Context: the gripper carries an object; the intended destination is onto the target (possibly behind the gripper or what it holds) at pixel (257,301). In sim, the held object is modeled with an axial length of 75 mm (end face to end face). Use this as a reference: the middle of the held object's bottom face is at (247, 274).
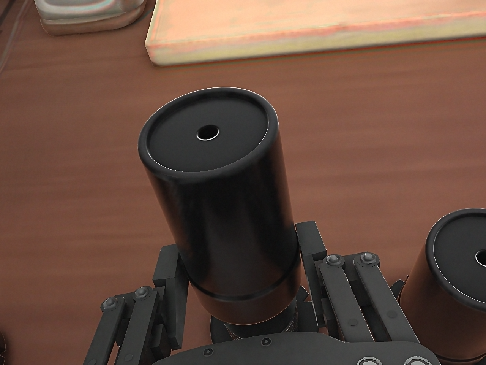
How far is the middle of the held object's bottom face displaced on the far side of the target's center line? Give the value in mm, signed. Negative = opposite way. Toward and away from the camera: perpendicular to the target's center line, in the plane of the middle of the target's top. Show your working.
Lower end at (247, 274), target at (257, 301)
Gap along the axis ≈ 31.9 mm
Pushed straight on, it lands at (256, 303)
Its miss has a component of 1.5 px towards the camera
Scale that way ≈ 2.12 px/mm
Offset = 1.5 / 2.12 = 0.7 mm
Answer: -0.7
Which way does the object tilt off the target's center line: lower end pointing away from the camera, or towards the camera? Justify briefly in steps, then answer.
If it were straight, the object would be seen about 25° from end-on
It's seen about 34° from end-on
Its upper end leans 34 - 25 = 9° away from the camera, so its lower end points towards the camera
Answer: towards
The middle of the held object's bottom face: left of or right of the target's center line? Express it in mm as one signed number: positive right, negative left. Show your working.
Lower end at (247, 274), target at (257, 301)
Gap along the axis ≈ 31.9 mm
Pushed straight on, it lands at (256, 303)
Its miss has a component of 0.9 px left
Scale that way ≈ 2.2 px/mm
Offset = 0.9 / 2.2 = 0.4 mm
Answer: -0.4
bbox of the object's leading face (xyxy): [194, 231, 301, 325]
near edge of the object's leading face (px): (262, 322)
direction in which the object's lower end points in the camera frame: [0.16, 0.69, 0.71]
